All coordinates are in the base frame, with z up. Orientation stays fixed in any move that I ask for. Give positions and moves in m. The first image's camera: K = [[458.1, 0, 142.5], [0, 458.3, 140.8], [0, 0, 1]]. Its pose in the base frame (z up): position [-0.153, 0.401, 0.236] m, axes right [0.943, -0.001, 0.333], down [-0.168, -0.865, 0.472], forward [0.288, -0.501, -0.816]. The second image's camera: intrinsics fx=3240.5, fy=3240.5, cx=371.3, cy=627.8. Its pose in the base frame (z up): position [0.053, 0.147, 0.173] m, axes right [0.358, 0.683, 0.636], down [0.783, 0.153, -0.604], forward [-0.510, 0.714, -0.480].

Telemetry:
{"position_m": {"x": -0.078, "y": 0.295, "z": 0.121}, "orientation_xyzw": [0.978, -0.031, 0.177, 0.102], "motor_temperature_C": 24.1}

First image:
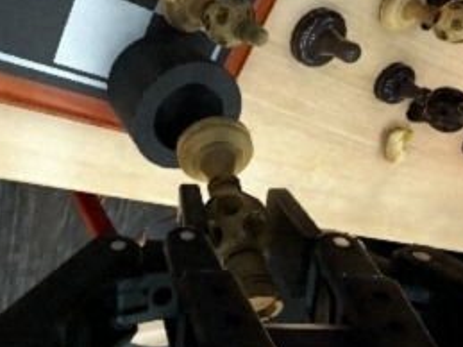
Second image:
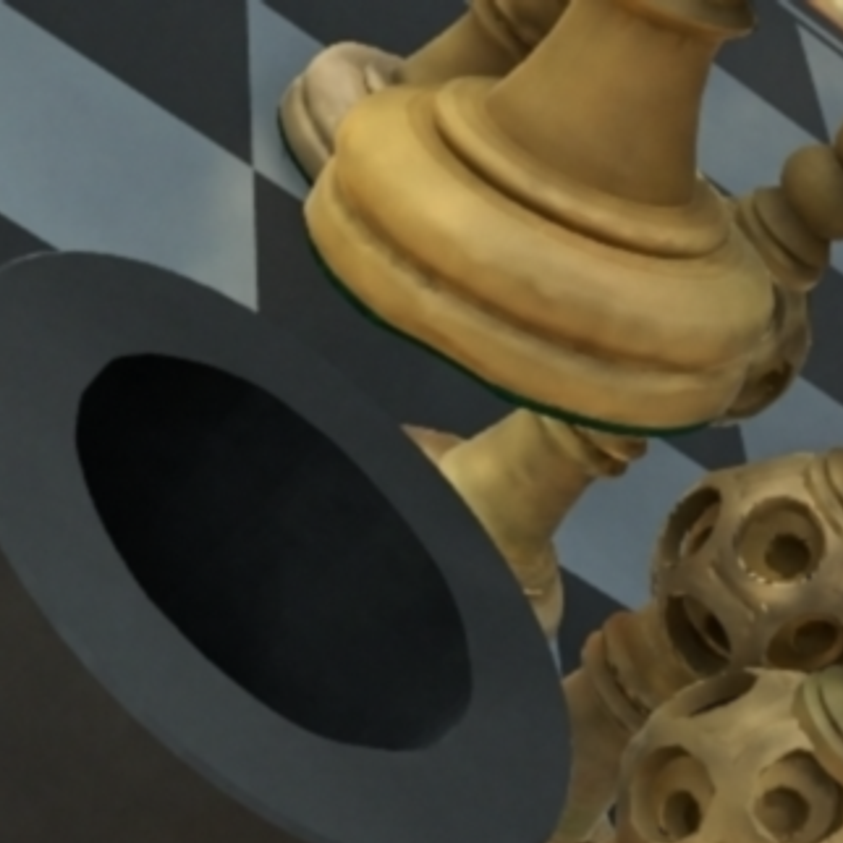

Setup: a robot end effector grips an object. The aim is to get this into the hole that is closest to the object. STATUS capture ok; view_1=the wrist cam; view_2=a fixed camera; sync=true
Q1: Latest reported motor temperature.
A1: 24.1 C

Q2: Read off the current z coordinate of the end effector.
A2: 0.121 m

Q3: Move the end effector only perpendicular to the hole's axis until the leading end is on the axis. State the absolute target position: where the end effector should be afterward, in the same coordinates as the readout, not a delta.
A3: {"x": -0.077, "y": 0.295, "z": 0.121}
